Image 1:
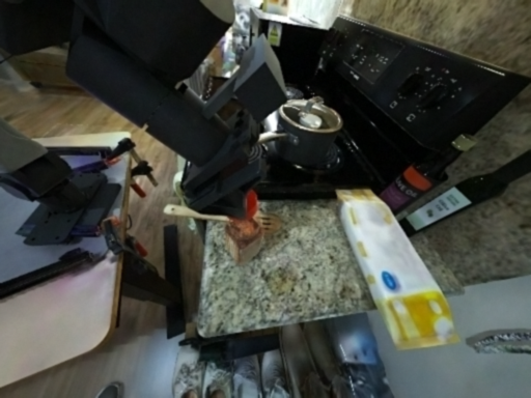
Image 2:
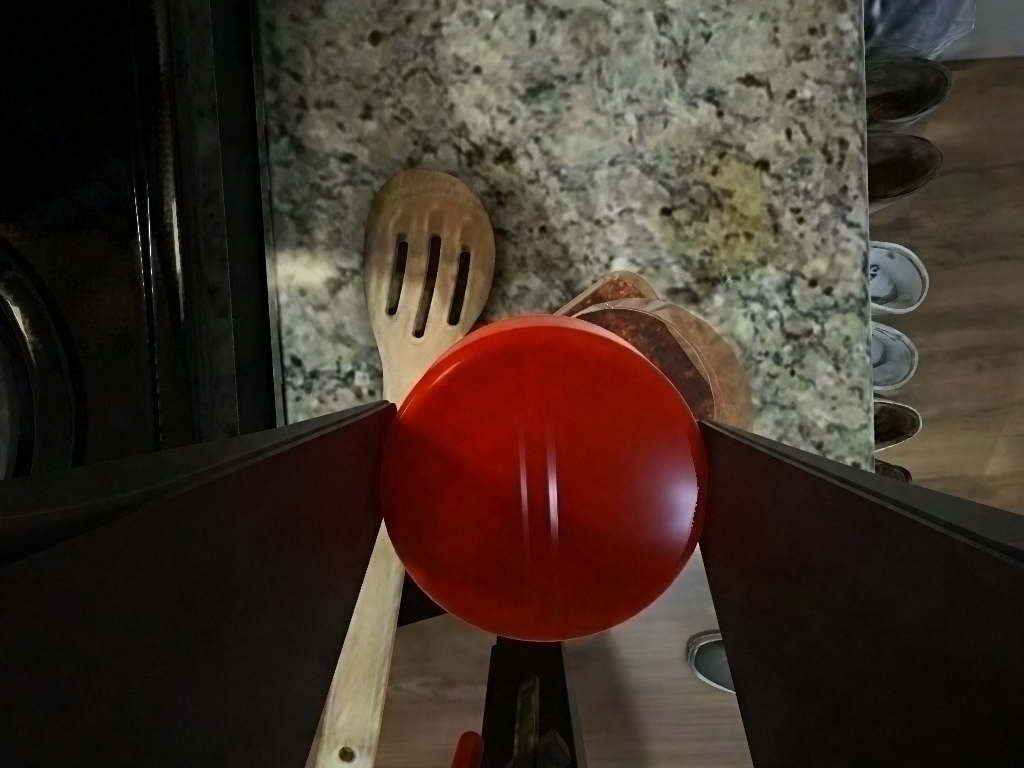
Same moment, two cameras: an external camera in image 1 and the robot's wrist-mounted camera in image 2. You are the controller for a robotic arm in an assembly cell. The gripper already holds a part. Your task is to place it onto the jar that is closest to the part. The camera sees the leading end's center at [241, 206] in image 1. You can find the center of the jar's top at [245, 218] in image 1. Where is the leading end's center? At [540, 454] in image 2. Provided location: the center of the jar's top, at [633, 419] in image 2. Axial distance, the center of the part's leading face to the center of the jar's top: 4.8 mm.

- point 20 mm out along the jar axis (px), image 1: [245, 211]
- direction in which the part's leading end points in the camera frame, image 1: [0.02, 0.60, 0.80]
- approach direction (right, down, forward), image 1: [-0.13, 0.61, 0.79]
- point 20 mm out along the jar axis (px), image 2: [655, 430]
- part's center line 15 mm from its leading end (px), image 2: [542, 480]
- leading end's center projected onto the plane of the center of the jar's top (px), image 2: [539, 451]
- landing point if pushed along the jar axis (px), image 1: [240, 208]
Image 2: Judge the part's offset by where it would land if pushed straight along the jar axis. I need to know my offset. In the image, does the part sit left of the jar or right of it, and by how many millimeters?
Left of it, 19.7 mm
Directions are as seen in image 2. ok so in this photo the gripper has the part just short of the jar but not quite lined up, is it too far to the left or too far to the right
too far to the left
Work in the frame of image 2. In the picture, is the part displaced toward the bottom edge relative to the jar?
Yes
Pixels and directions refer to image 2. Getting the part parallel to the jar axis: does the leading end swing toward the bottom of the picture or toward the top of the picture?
down
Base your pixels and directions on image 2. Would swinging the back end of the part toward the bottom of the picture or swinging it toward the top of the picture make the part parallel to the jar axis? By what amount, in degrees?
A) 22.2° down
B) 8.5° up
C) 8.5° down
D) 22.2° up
B
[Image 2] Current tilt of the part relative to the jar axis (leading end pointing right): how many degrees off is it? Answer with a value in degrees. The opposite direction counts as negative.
-0.1
